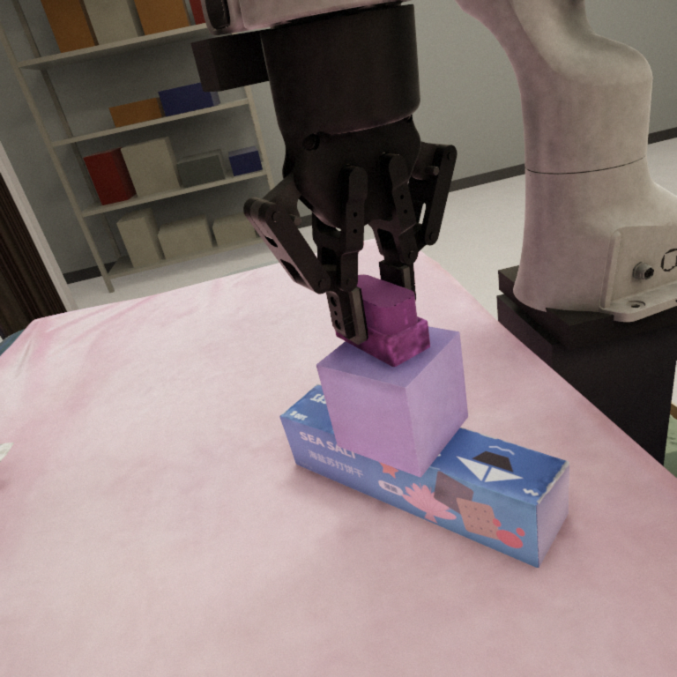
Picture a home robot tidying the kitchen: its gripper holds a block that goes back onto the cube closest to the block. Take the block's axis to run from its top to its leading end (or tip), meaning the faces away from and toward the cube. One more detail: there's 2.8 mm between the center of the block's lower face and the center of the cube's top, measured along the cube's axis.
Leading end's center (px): (381, 341)
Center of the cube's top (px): (388, 347)
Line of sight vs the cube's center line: 61 degrees
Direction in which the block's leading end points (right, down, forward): [0.18, 0.86, 0.48]
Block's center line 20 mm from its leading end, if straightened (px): (376, 313)
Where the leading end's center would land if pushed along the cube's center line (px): (381, 344)

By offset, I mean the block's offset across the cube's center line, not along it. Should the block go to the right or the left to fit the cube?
It should go to the right.

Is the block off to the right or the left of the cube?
It's off to the left.

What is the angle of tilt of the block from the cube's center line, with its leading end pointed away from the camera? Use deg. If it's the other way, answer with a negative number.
1

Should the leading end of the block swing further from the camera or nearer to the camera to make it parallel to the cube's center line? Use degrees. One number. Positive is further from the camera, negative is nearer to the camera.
-1

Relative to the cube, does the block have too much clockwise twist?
Yes.

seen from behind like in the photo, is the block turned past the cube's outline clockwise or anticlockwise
clockwise

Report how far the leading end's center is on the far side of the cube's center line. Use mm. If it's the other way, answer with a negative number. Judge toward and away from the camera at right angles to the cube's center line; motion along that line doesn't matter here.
5.2

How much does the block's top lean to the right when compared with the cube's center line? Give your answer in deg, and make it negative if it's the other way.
1
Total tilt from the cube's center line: 2 degrees
